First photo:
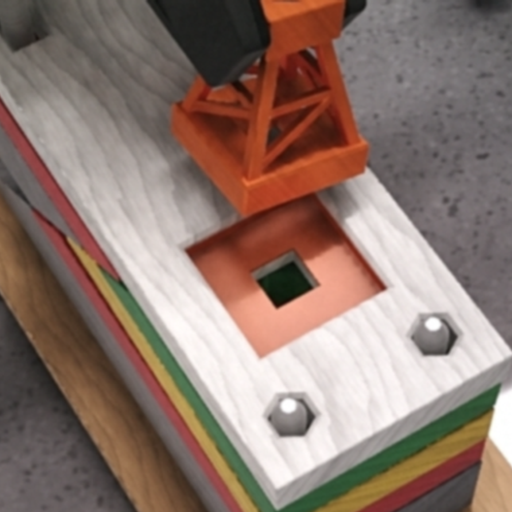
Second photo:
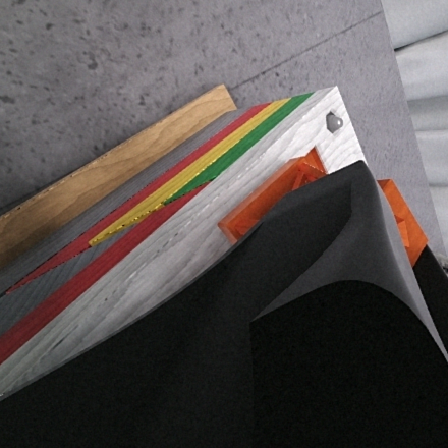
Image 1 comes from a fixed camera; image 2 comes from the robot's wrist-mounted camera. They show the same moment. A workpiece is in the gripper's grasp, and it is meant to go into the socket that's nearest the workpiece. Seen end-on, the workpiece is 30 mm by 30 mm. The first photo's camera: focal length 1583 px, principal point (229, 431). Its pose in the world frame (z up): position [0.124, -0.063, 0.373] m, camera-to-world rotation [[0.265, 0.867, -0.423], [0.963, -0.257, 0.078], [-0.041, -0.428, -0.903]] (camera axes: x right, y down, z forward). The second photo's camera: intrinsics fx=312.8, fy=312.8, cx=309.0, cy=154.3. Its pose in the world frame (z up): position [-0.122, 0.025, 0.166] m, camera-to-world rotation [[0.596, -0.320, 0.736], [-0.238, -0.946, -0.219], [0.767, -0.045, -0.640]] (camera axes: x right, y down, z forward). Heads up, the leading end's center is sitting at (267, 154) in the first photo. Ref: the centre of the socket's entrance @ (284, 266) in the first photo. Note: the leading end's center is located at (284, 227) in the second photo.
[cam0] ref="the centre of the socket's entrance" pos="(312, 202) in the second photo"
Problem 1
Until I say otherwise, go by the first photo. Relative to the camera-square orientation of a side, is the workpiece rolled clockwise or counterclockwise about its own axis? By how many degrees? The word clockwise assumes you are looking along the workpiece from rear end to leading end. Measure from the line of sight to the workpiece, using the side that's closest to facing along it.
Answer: Counterclockwise, 35.6°

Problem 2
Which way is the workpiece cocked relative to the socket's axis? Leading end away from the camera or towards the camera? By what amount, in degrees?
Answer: Towards, 14.6°

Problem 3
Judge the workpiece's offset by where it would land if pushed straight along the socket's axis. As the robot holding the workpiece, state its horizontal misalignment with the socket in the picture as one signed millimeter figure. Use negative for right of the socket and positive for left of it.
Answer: +3.1 mm

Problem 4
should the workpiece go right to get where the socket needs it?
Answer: yes

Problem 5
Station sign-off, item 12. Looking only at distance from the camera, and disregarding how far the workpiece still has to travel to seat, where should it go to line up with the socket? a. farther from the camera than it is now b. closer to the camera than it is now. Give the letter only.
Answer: b

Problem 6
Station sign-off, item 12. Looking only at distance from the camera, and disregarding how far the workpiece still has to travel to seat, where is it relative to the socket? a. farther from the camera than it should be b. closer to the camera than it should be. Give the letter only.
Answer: a
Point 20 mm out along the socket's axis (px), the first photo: (283, 212)
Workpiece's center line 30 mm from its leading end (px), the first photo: (279, 34)
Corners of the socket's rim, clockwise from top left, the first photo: (179, 245), (309, 177), (392, 286), (258, 360)
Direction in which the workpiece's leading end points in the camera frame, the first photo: [-0.06, 0.64, 0.76]
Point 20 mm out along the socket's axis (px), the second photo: (359, 205)
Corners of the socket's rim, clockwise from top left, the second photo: (317, 142), (346, 206), (307, 265), (267, 196)
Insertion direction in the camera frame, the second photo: [-0.77, 0.05, 0.64]
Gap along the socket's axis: 7.4 mm
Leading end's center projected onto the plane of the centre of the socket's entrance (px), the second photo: (267, 224)
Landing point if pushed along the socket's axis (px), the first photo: (267, 174)
